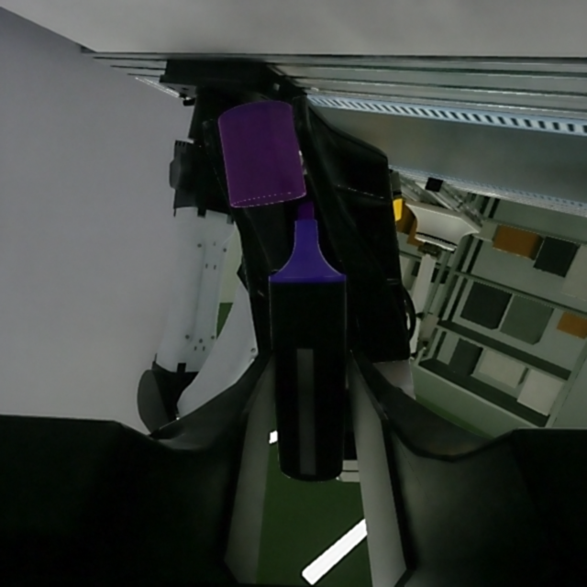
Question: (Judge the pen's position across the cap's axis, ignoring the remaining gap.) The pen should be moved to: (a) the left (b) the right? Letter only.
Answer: a

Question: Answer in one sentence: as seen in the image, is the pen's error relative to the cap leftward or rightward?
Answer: Its error is rightward.

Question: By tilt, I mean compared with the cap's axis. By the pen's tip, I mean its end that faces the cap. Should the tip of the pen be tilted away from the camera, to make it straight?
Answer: Yes

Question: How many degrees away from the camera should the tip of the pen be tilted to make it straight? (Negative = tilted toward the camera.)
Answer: 3°

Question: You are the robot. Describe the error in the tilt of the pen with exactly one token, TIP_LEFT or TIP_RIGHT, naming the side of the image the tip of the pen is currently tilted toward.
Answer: TIP_RIGHT

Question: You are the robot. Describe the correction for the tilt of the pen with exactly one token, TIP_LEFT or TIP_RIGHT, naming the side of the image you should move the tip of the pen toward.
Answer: TIP_LEFT

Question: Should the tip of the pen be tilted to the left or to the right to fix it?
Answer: The tip should be tilted to the left.
